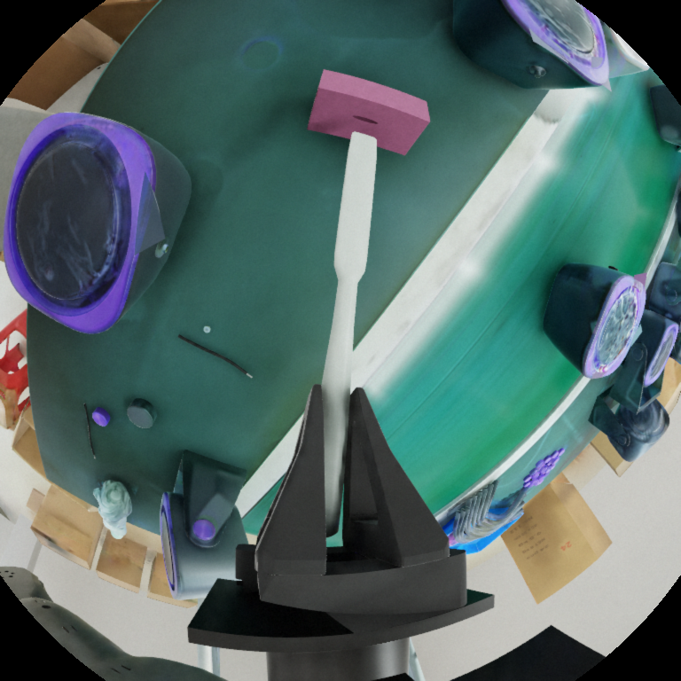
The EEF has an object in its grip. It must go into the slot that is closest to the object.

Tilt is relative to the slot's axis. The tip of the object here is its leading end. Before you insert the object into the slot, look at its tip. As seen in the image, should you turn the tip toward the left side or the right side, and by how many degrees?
The left side, 1.6 degrees
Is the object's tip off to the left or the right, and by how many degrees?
The right, 1.6°
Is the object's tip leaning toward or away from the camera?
It's leaning toward the camera.
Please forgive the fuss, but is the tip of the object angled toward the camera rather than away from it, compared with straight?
Yes
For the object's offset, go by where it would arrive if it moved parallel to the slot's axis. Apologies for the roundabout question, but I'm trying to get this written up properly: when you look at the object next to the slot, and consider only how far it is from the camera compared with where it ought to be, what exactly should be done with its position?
Move it farther from the camera
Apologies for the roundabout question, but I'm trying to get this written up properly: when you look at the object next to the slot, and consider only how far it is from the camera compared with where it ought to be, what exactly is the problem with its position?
It's too close to the camera
